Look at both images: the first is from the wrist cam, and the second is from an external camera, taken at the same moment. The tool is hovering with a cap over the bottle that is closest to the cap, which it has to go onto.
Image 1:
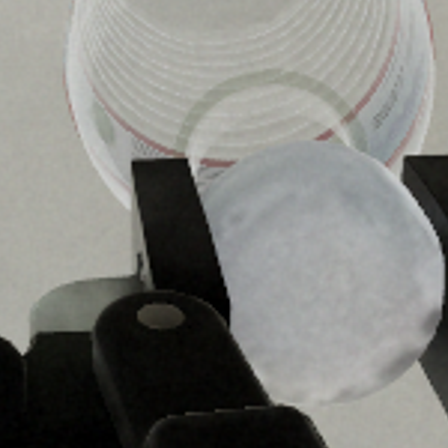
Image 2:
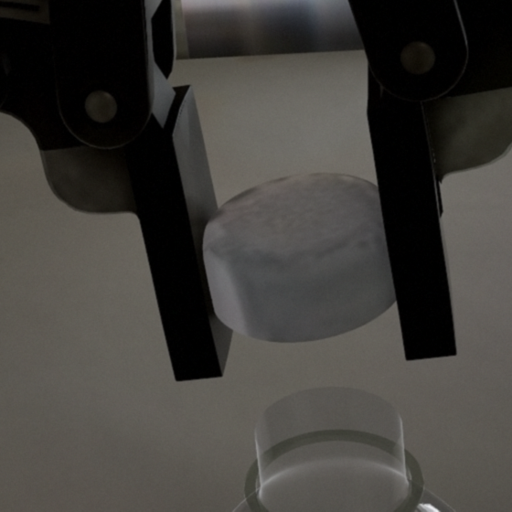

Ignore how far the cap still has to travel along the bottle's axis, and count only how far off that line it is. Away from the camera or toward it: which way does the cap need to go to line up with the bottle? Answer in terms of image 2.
away
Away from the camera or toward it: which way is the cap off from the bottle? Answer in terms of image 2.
toward
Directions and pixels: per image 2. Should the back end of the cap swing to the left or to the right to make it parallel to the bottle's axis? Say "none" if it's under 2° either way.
right
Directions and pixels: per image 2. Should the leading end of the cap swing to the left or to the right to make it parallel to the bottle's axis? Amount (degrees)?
5.3° left
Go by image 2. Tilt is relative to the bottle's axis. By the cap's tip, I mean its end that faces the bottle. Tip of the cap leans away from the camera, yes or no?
Yes
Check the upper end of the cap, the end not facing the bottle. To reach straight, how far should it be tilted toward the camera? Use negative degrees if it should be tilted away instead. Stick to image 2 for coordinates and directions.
-2.9°
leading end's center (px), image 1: (302, 256)
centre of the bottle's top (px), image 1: (277, 191)
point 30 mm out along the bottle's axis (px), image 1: (301, 291)
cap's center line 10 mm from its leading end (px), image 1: (320, 290)
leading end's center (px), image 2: (309, 286)
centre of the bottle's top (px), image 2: (328, 427)
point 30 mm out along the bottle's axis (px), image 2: (312, 254)
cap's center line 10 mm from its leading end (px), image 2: (297, 226)
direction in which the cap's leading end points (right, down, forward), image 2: [0.22, 0.87, 0.45]
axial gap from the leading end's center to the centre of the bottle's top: 26.2 mm
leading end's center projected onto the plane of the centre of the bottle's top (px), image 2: (323, 437)
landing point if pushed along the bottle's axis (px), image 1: (281, 173)
